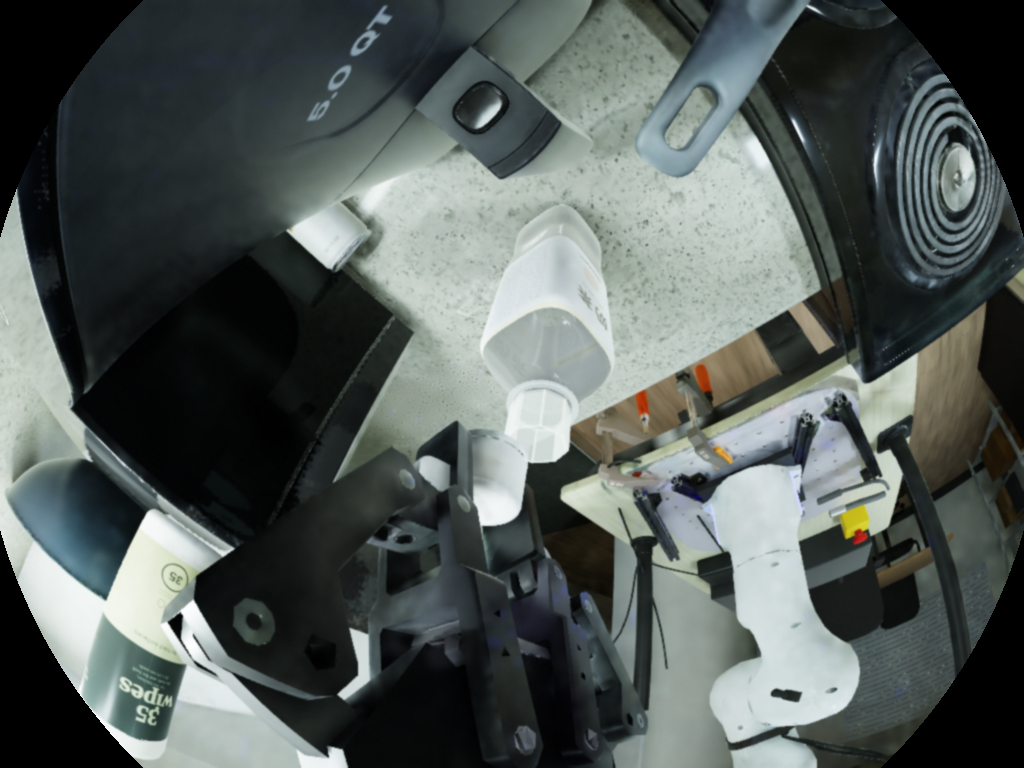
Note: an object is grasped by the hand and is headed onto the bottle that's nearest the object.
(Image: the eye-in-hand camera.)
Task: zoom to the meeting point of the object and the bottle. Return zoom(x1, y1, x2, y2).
zoom(380, 350, 600, 570)
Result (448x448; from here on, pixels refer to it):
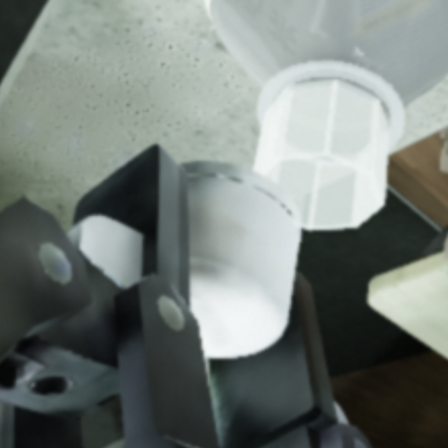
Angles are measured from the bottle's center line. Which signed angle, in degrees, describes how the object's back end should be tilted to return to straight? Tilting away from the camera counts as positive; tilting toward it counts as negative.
+4°
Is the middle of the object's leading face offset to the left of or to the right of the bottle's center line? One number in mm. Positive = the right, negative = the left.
-17.5
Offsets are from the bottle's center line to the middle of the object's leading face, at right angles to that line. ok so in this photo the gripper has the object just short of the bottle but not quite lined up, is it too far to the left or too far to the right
too far to the left
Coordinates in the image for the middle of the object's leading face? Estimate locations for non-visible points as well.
(220, 216)
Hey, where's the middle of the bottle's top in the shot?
(317, 193)
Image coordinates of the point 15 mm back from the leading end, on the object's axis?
(204, 281)
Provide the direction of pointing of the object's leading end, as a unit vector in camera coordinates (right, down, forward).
[0.15, -0.63, 0.76]
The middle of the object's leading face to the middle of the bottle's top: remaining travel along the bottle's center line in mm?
8.7 mm
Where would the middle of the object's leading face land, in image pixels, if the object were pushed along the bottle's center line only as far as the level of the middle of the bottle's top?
(228, 181)
